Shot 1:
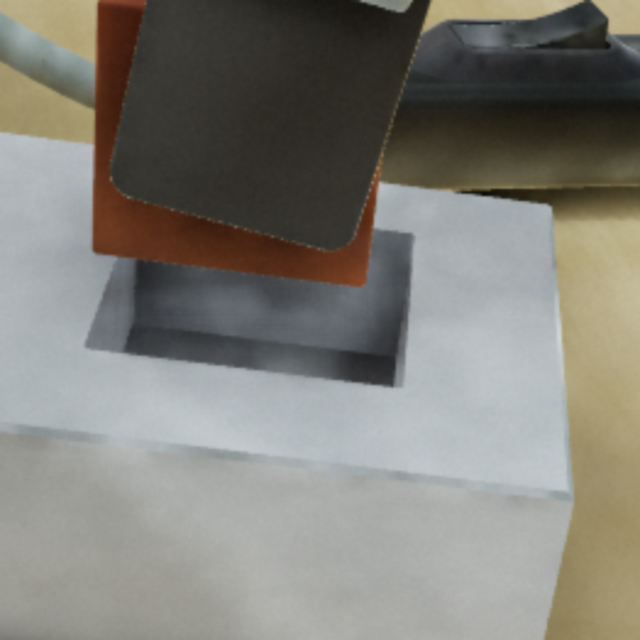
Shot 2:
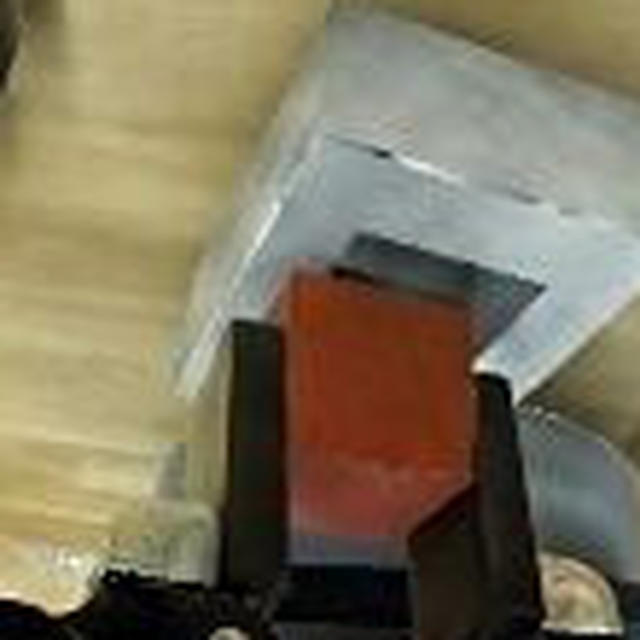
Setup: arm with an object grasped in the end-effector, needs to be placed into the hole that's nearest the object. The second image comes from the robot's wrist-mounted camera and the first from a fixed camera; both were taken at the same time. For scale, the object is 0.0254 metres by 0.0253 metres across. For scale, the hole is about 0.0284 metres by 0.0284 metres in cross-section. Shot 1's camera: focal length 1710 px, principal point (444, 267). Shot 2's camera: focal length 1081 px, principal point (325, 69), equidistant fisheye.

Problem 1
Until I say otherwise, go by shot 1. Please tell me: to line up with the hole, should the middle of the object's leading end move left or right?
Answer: Right
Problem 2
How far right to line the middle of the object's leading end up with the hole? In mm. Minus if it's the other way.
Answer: 2.3
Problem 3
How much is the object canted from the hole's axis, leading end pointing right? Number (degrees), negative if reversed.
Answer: 1
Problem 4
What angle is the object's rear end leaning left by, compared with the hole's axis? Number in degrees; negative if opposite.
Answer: 1
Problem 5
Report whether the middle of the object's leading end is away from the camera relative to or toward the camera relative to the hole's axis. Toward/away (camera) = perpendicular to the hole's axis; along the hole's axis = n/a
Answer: Away
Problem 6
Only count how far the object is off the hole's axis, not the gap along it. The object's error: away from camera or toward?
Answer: Away from the camera.
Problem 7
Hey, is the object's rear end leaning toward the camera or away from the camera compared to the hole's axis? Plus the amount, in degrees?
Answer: Toward, 3°
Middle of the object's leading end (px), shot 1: (246, 202)
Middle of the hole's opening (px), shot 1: (261, 286)
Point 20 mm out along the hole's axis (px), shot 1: (280, 96)
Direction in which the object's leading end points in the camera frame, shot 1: [-0.13, 0.83, 0.54]
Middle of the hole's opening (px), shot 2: (412, 311)
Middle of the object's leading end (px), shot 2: (350, 333)
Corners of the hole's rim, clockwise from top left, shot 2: (356, 229), (549, 285), (458, 379), (285, 333)
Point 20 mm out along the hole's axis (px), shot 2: (406, 437)
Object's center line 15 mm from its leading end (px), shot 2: (346, 430)
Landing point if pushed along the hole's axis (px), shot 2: (353, 307)
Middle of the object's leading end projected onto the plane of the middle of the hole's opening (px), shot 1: (242, 241)
